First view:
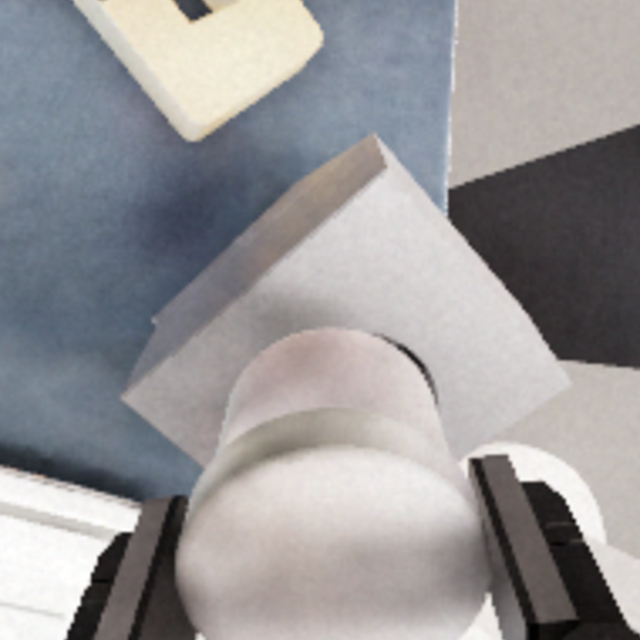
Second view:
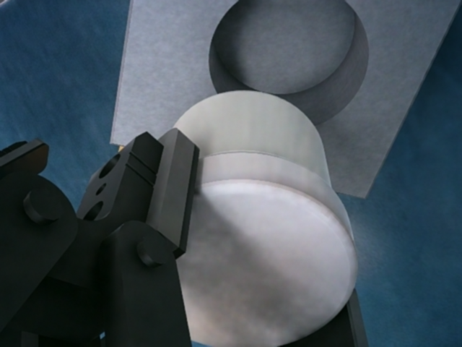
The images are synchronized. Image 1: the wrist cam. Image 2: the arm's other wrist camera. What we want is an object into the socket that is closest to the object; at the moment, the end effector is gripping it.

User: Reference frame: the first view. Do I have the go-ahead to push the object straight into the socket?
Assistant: Not yet. Shift the object 4 mm right and 21 mm away from the camera. Then slide it straight in.
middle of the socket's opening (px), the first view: (347, 411)
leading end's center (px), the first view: (331, 416)
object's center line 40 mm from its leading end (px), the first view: (333, 542)
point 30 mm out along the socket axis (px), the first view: (351, 477)
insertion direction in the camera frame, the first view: [-0.01, -0.41, 0.91]
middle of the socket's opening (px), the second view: (288, 62)
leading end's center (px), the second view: (243, 158)
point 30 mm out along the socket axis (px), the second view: (294, 105)
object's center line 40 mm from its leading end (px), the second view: (242, 250)
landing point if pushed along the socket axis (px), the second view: (244, 105)
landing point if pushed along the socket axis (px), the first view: (330, 347)
